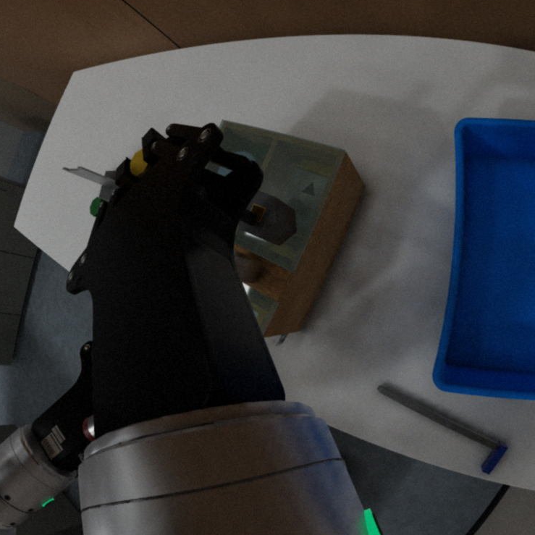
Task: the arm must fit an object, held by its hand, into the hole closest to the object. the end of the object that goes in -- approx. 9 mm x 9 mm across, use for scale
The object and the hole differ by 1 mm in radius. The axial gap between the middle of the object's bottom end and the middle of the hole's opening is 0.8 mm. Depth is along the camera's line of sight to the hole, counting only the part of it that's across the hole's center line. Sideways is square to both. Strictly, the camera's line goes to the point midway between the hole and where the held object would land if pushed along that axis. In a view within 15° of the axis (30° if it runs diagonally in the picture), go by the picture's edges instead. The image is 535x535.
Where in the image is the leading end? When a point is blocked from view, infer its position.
x=252, y=219

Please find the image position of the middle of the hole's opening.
x=256, y=212

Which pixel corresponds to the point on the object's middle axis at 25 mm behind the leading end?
x=236, y=211

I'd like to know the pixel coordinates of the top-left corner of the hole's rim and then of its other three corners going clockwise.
x=254, y=204, x=265, y=208, x=259, y=221, x=248, y=217

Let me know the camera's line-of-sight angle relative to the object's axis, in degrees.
32

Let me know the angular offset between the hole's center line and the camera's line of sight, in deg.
31

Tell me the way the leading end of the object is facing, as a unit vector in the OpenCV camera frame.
[0.55, 0.26, 0.79]

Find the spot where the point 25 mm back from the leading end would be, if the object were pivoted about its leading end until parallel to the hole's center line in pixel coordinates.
x=236, y=211

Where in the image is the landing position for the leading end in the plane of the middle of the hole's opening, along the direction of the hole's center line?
x=253, y=219

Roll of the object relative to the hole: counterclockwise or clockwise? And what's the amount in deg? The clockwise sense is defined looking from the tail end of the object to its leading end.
6° clockwise

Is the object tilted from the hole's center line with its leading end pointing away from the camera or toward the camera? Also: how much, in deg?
0°
